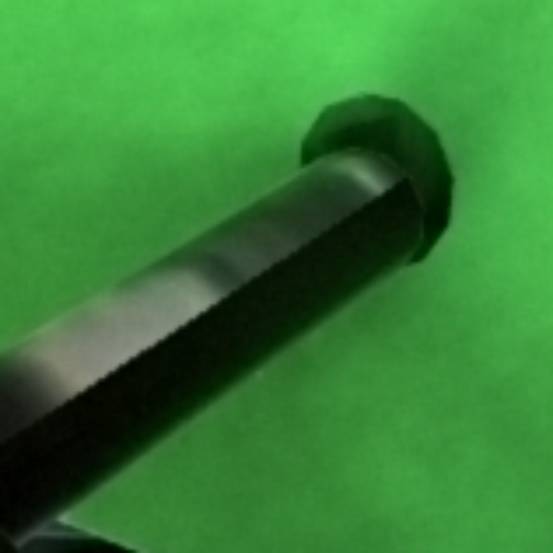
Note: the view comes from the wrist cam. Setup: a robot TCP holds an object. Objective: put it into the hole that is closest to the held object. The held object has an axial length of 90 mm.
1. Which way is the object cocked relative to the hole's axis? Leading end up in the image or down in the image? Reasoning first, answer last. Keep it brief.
Leading end at (373, 204)
30 mm back along its center line: (166, 341)
If it were straight, that would be at (122, 286)
The difference has a component of 66.3 px down in the image
At about 16.04 px/mm, that's 66.3 / 16.04 = 4.1 mm
Its back end leans asin(4.1 / 30) = 8° that way, so its leading end points up in the image
Answer: up
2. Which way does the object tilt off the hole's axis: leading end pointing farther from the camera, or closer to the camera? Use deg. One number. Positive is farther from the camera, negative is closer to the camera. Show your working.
If it were straight, the object would be seen about 34° from end-on
It's seen about 31° from end-on
Its back end leans 34 - 31 = 3° closer to the camera, so its leading end points farther from the camera
Answer: 3
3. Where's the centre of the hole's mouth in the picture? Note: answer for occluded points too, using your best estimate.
(374, 182)
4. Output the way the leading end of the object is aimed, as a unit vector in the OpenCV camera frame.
[0.50, -0.16, 0.85]
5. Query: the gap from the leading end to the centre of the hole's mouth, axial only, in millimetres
1.2
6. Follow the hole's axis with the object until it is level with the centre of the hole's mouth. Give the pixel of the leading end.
(382, 201)
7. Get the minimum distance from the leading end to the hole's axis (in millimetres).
1.6
